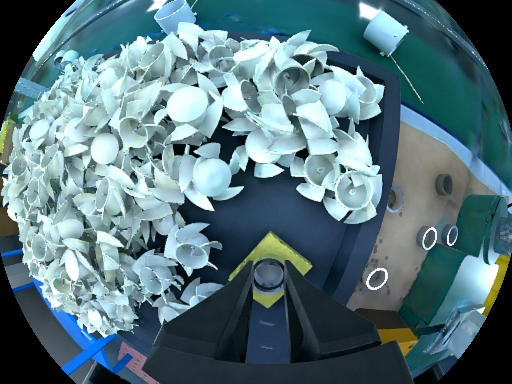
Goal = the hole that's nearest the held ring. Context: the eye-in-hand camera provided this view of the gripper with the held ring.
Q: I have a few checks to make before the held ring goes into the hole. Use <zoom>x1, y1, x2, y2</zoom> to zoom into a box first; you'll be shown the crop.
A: <zoom>220, 220, 320, 320</zoom>
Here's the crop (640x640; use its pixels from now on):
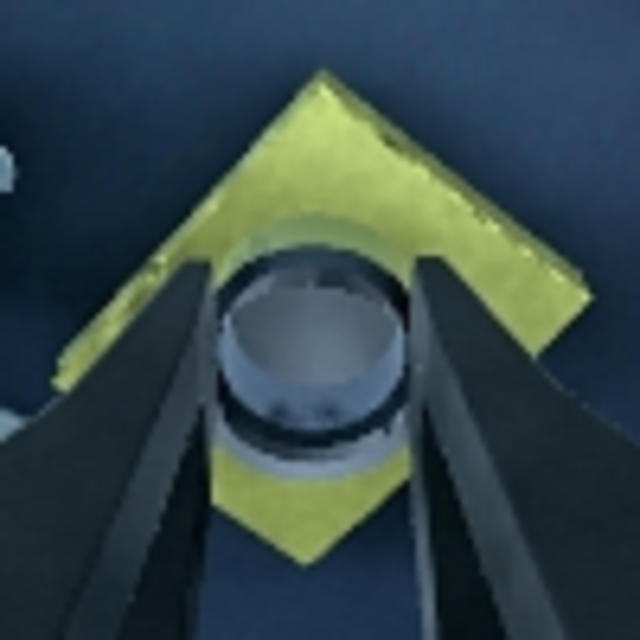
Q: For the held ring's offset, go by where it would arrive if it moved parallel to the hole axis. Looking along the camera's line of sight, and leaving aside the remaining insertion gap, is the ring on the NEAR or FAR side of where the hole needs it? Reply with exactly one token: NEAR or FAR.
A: NEAR
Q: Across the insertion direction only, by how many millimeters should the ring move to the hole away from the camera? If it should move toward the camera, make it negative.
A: +11.9 mm
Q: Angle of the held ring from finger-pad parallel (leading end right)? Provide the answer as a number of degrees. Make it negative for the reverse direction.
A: 2
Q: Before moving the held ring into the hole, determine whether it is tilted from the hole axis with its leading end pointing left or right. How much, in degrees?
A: Left, 1 deg
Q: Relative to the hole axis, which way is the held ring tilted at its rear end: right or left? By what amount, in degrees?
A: Right, 1 deg
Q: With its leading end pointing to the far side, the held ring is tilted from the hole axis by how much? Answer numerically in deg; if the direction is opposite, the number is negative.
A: 4
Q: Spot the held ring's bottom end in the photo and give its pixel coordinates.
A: [314, 311]
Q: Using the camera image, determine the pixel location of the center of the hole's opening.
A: [309, 377]
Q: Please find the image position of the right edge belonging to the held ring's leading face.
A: [419, 320]
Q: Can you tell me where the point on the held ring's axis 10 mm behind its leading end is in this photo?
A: [312, 345]
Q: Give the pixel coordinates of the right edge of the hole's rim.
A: [414, 387]
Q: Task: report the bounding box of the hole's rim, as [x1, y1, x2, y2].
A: [205, 285, 414, 463]
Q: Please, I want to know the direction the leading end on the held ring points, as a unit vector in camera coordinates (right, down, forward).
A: [0.10, 0.05, 0.99]
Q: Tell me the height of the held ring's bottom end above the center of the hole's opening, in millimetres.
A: 6.1 mm
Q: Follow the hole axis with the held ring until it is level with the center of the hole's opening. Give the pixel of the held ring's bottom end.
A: [317, 290]
